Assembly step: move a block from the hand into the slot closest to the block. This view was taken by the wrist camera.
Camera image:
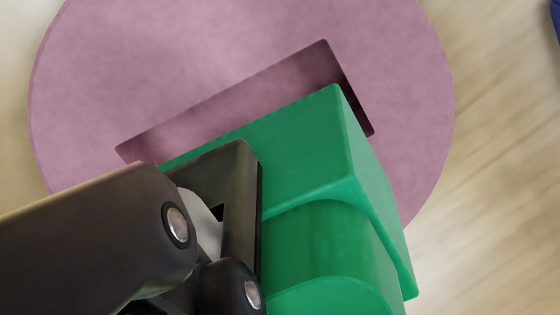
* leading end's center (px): (245, 190)
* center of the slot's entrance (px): (245, 140)
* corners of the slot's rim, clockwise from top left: (112, 147), (324, 37), (375, 133), (177, 228)
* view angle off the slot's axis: 30.2 deg
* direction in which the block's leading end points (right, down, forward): [0.00, -0.51, 0.86]
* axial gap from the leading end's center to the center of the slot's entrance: 24.2 mm
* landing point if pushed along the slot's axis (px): (243, 139)
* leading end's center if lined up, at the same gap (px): (247, 191)
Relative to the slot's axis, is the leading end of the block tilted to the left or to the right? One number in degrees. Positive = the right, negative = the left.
+3.5
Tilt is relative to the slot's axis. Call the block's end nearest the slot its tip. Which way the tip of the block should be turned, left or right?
It should be turned to the left.
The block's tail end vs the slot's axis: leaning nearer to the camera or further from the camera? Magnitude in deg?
nearer, 0.9 deg
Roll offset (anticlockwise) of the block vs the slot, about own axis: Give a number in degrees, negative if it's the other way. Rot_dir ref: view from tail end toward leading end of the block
-0.4
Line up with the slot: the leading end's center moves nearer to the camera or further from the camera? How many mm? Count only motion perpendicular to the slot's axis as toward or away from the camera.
further, 0.4 mm
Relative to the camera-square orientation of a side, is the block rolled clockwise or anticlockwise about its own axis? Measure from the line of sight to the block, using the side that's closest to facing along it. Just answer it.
anticlockwise
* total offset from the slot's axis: 0.6 mm
